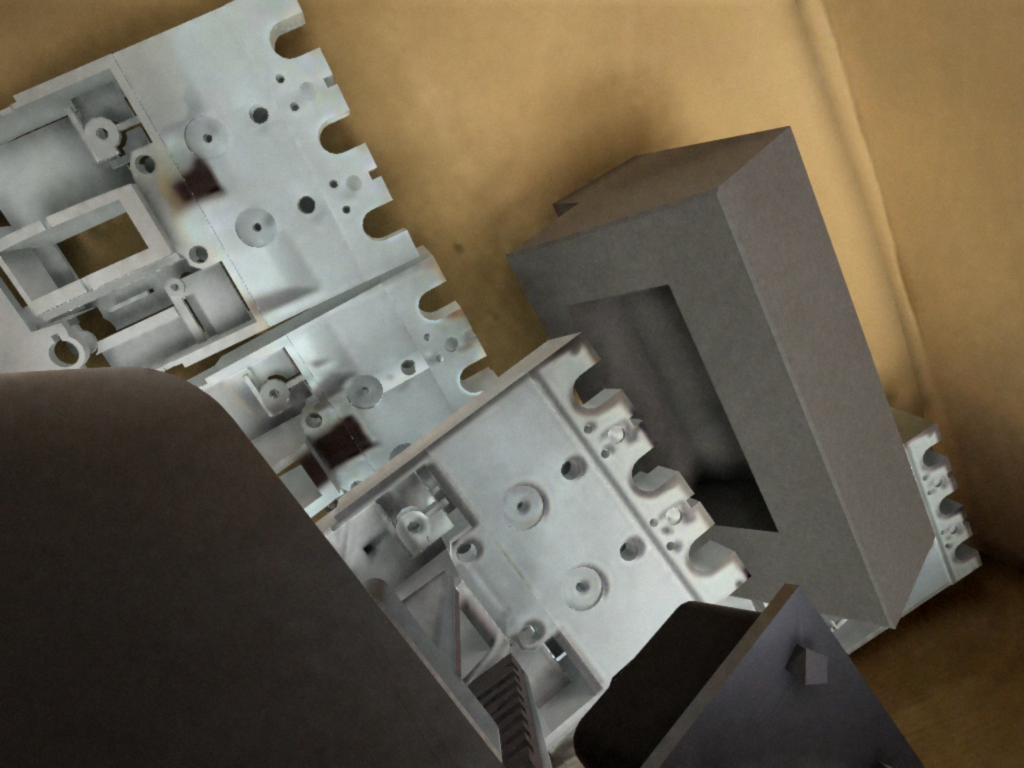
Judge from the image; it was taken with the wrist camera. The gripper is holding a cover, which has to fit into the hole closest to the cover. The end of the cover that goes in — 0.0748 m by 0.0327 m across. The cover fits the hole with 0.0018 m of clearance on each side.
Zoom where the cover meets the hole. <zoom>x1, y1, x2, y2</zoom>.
<zoom>530, 120, 1010, 600</zoom>
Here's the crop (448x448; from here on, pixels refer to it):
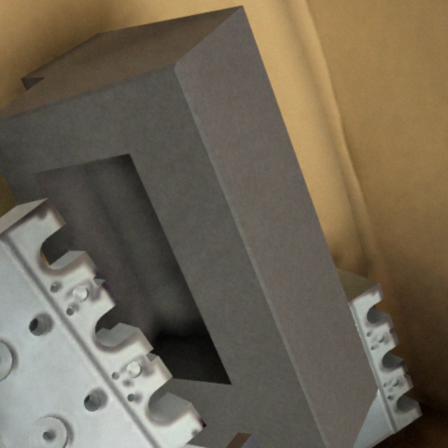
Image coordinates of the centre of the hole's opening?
(131, 278)
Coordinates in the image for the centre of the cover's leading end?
(105, 308)
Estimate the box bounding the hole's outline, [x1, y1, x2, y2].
[32, 153, 232, 385]
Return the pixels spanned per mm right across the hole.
3.4
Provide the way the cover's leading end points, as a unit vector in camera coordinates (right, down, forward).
[0.79, -0.59, 0.16]
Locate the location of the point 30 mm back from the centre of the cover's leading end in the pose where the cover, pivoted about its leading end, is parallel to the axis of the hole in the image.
(45, 378)
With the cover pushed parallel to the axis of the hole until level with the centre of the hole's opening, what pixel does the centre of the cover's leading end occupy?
(132, 278)
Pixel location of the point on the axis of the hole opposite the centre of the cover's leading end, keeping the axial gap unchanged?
(105, 308)
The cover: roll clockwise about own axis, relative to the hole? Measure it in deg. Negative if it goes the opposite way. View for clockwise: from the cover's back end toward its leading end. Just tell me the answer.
-14
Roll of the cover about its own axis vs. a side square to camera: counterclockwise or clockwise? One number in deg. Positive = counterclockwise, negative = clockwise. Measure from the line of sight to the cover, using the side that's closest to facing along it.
-18
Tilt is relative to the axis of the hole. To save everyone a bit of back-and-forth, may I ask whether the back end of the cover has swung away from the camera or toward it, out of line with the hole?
Away
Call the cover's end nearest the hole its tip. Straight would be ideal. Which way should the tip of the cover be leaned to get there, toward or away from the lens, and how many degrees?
Away from the lens, 23°
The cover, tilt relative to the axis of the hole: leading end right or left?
Right
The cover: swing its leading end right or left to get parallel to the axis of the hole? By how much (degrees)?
Left, 10 degrees
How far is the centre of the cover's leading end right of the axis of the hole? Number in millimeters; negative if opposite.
+0.1
